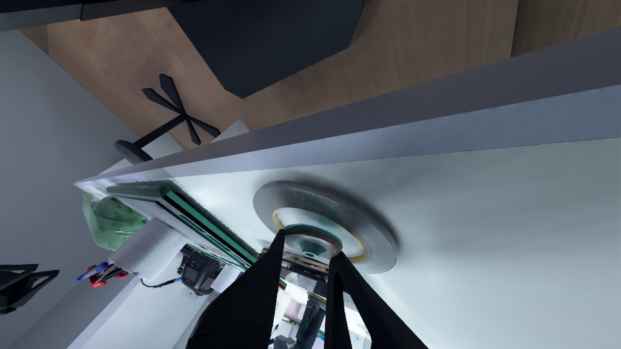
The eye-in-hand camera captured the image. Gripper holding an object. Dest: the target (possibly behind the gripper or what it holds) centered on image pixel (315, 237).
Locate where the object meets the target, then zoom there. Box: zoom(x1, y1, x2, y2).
zoom(210, 80, 430, 300)
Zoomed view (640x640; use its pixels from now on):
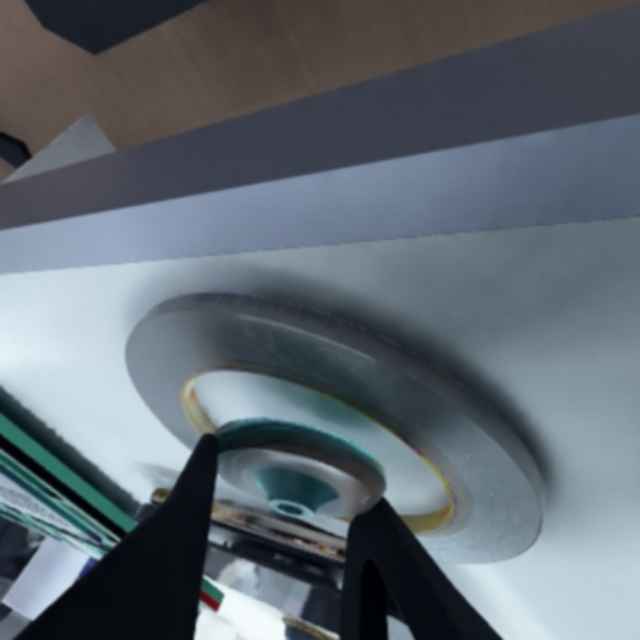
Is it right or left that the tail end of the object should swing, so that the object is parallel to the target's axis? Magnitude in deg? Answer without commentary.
11 degrees left
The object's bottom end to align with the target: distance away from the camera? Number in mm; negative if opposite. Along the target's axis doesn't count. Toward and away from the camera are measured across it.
17.7
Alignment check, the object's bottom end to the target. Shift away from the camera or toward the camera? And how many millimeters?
17.7 mm away
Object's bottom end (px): (299, 452)
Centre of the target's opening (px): (307, 459)
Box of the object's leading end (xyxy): [219, 411, 383, 486]
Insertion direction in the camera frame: [0.40, -0.69, 0.60]
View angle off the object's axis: 69 degrees
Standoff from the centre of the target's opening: 5.9 mm
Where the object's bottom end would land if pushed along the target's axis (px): (308, 431)
